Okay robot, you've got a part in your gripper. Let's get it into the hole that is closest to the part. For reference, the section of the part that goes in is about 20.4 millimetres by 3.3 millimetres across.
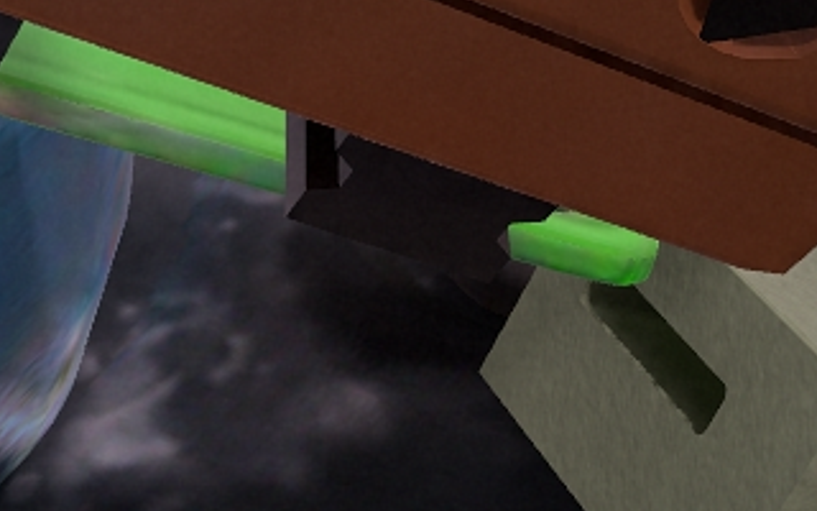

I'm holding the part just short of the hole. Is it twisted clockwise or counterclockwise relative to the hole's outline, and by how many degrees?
Counterclockwise, 3 degrees.

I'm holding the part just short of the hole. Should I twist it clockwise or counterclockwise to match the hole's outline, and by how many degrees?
Clockwise, 3 degrees.

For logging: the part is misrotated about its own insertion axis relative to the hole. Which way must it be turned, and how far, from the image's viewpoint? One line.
clockwise 3 degrees

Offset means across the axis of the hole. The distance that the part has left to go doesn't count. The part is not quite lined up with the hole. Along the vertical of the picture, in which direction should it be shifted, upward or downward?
Downward

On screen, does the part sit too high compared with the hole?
Yes

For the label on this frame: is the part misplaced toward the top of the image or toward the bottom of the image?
Top

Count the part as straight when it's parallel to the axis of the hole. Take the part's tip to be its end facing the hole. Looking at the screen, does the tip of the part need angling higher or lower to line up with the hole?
Higher

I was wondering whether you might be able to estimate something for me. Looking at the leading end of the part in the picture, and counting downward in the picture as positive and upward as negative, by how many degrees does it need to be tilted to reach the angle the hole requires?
-3°

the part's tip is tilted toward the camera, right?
yes

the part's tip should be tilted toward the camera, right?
no

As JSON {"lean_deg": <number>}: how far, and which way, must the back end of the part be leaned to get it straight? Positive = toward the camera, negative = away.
{"lean_deg": 18}
